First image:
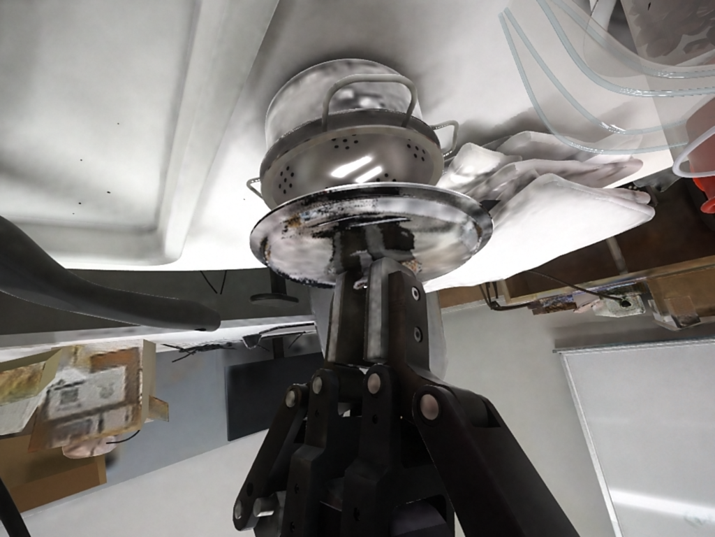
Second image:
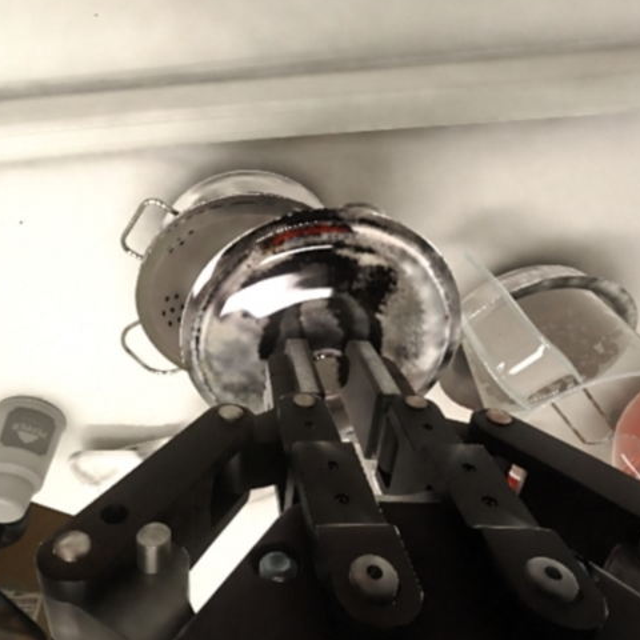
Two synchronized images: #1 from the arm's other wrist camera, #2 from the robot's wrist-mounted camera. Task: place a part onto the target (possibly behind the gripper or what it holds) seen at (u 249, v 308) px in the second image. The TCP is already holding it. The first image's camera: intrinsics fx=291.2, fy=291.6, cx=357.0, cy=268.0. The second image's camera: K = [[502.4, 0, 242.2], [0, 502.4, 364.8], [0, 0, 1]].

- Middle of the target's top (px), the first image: [353, 191]
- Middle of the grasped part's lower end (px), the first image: [369, 250]
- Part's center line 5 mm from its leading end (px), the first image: [370, 261]
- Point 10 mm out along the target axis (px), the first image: [356, 207]
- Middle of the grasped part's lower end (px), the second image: [318, 343]
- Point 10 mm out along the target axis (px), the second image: [250, 323]
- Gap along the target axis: 44.9 mm
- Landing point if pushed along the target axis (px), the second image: [304, 270]
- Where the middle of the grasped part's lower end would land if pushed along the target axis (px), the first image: [353, 158]

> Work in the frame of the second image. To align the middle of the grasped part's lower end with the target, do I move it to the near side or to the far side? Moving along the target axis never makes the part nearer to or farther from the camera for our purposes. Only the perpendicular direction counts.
Far side

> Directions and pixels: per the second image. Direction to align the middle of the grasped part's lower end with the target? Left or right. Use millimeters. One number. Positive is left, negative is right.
+25.2

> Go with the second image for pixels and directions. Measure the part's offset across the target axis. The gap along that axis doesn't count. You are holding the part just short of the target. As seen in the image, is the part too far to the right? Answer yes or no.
Yes

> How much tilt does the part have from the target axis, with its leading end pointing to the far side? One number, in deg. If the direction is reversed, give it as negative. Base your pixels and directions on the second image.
+8.0

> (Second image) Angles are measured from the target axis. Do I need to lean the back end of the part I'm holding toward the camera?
No.
